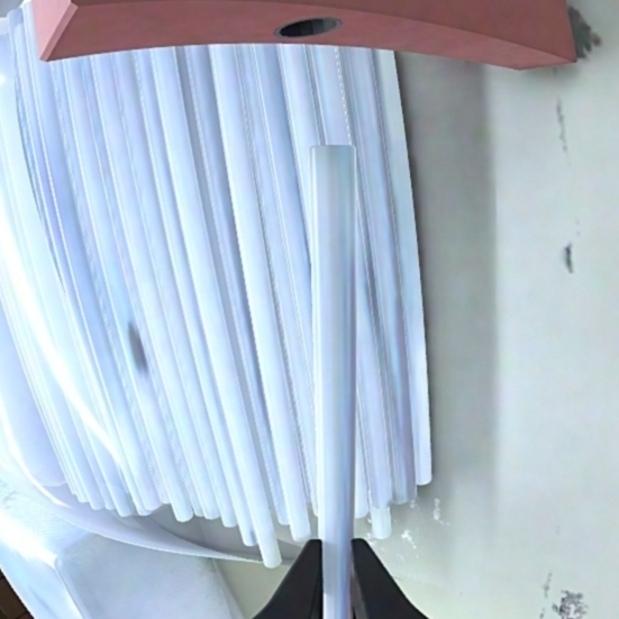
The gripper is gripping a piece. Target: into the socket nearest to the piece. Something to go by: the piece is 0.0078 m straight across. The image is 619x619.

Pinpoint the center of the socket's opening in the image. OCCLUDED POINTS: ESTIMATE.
(307, 28)
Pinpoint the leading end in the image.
(331, 146)
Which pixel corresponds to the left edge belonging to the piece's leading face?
(307, 146)
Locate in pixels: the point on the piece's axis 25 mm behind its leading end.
(334, 292)
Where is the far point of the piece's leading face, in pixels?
(332, 147)
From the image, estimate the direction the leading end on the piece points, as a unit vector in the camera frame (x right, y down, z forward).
[-0.03, -0.90, -0.43]
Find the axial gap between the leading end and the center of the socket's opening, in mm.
19.6
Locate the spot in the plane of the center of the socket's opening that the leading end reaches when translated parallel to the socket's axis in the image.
(311, 34)
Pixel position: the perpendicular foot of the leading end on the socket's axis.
(329, 144)
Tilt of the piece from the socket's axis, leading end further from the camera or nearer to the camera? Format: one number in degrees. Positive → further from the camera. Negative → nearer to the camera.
-0.8
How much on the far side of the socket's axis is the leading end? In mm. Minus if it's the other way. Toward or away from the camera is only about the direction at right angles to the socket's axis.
4.4
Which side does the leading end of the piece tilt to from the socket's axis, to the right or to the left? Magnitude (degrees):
8.4 degrees right
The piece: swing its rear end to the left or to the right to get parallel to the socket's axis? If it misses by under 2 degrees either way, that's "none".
Right
